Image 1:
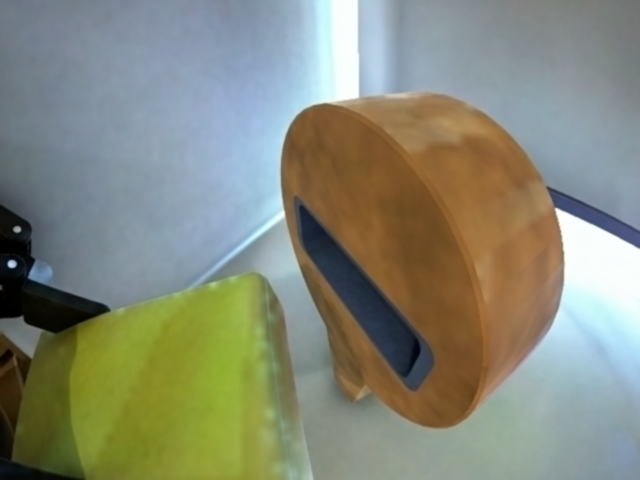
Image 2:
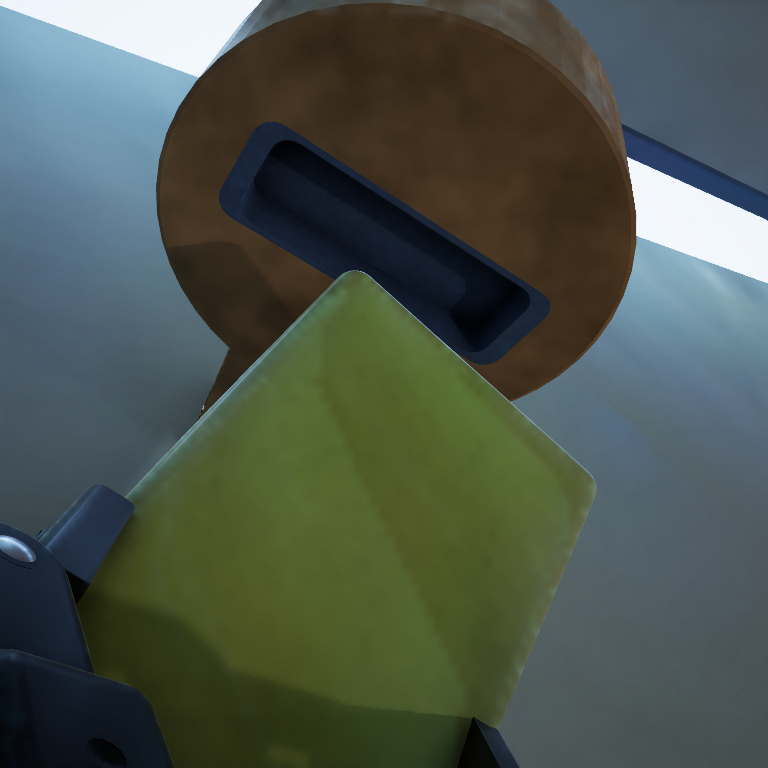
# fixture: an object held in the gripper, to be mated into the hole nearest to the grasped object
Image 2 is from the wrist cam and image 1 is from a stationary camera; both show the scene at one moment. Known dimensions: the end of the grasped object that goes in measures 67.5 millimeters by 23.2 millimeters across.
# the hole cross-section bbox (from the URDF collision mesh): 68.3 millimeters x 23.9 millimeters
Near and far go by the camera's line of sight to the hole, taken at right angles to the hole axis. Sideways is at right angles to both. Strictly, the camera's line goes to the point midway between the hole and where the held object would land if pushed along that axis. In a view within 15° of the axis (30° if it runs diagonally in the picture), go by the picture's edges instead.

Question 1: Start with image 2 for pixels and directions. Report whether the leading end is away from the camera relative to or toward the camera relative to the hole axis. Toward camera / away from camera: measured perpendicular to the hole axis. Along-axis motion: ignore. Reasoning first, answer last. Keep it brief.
Image 2: leading end at (455, 393), hole at (388, 256)
Image 1: leading end at (288, 384), hole at (346, 282)
Let g be the gap along the axis, d the offset away from image 2's camera, and s the offset to the right in image 2
s ≈ 19.5 mm
In image 2 it looks 24.2 mm out along the axis: 0.58 g + 0.81 d - 0.08 s = 24.2
In image 1 it looks 24.1 mm out along the axis: 0.94 g + 0.16 d - 0.31 s = 24.1
Solving: g = 30.4 mm, d = 10.1 mm
Final answer: away
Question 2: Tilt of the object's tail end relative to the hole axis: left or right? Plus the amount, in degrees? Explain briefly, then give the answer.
Leading end at (455, 393)
50 mm back along its center line: (333, 577)
If it were straight, that would be at (431, 608)
The difference has a component of 101.5 px left
At about 6.07 px/mm, that's 101.5 / 6.07 = 16.7 mm
Its tail end leans asin(16.7 / 50) = 20° that way, so its leading end points right
Final answer: 20° left
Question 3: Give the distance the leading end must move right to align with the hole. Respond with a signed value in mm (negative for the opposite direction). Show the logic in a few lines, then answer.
Leading end at (455, 393), hole at (388, 256)
Gap along the axis ≈ 30.4 mm
Pushed straight in, it lands at (465, 304)
Its miss has a component of 84.1 px right
Scale that way ≈ 4.3 px/mm
Offset = 84.1 / 4.3 = 19.6 mm
Final answer: -19.6
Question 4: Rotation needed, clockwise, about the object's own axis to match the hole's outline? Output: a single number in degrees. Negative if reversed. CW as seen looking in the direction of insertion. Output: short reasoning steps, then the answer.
Across its leading end, its midline runs from (337, 289) to (569, 494)
Matched to the hole, that would run from (338, 288) to (568, 495)
So it's rolled about 1° counterclockwise
Final answer: 1
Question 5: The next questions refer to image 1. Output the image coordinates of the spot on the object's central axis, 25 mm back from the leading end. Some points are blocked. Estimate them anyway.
(203, 399)
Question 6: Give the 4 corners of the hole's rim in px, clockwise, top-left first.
(298, 200), (424, 345), (404, 382), (303, 247)
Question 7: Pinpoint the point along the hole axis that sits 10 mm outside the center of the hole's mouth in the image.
(318, 295)
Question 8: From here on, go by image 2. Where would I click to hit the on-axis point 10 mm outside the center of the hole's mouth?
(381, 282)
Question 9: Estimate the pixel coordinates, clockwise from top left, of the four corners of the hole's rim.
(281, 131), (538, 298), (475, 357), (233, 212)
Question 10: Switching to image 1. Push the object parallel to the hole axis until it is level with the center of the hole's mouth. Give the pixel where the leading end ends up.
(387, 333)
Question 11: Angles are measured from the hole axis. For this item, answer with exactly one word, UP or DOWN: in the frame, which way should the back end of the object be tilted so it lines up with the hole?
DOWN
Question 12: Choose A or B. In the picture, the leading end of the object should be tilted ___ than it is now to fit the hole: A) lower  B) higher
B
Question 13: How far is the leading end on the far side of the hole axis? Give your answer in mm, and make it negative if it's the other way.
-10.6
